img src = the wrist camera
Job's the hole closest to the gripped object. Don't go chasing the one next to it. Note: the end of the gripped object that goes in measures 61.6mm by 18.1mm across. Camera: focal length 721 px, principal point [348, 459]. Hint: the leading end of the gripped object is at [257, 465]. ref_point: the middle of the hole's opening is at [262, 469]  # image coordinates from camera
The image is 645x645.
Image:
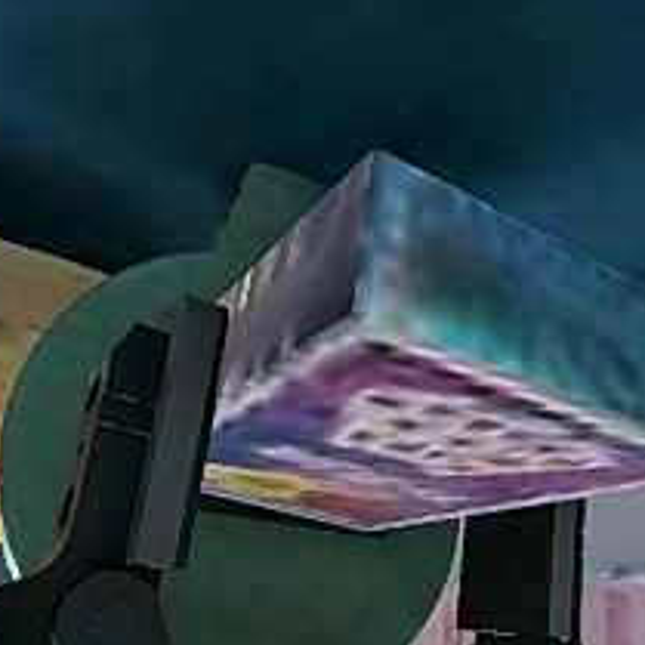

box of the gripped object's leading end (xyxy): [111, 388, 375, 532]
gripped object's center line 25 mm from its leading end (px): [310, 444]
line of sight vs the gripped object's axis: 26°
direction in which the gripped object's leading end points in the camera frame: [-0.52, 0.17, 0.84]
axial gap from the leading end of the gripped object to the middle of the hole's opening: 4.0 mm
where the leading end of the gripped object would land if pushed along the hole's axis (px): [251, 469]
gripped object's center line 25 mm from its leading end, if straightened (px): [299, 436]
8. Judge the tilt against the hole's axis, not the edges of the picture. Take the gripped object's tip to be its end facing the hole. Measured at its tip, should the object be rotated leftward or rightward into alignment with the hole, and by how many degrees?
Rightward, 6°
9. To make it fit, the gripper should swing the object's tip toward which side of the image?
Right
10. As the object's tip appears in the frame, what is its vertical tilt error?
Tip tilted up
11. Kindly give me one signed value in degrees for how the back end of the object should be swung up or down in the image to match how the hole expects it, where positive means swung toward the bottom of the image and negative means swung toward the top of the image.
-3°
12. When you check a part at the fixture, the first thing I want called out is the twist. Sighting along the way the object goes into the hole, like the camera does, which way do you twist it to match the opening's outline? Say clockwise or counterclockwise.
counterclockwise
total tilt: 6°
